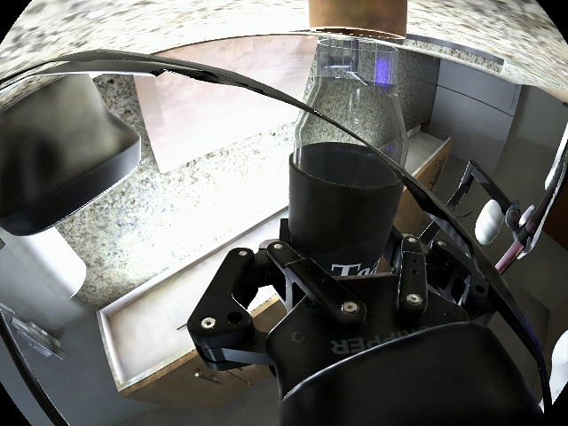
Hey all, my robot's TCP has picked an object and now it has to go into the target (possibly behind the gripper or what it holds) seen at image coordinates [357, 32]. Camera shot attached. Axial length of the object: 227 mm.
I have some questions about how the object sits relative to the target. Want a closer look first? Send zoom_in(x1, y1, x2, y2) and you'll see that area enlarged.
zoom_in(150, 0, 500, 350)
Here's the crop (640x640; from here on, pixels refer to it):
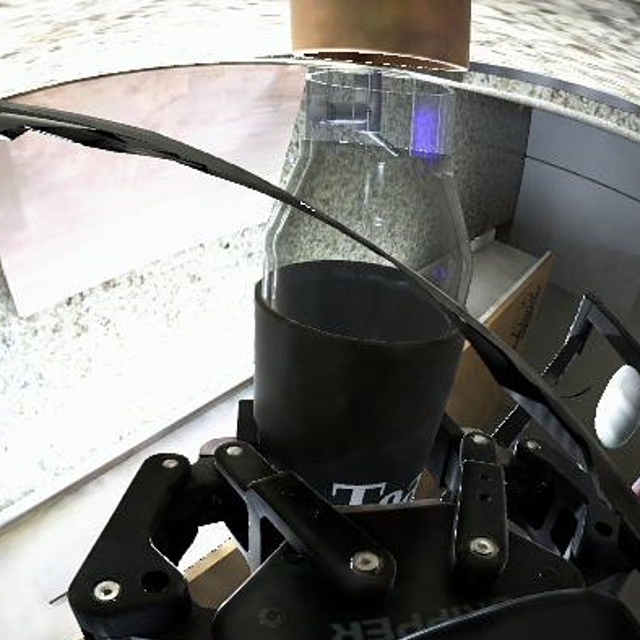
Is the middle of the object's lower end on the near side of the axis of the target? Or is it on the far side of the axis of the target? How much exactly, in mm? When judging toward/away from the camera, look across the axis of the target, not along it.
Can't tell exactly from this view: probably between 20.0 mm to the near side and 10.0 mm to the far side. I'd look again from closer, or from another side.
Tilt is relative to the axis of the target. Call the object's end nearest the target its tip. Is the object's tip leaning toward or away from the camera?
It's leaning away from the camera.
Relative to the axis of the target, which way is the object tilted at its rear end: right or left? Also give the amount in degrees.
0°
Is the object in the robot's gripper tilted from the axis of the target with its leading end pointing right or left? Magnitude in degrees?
0°
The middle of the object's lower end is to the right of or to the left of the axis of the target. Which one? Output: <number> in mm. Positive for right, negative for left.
-0.1
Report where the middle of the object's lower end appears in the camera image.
(379, 82)
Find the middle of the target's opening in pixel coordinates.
(380, 59)
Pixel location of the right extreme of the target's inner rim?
(459, 69)
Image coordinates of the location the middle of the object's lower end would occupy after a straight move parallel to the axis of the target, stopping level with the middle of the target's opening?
(380, 59)
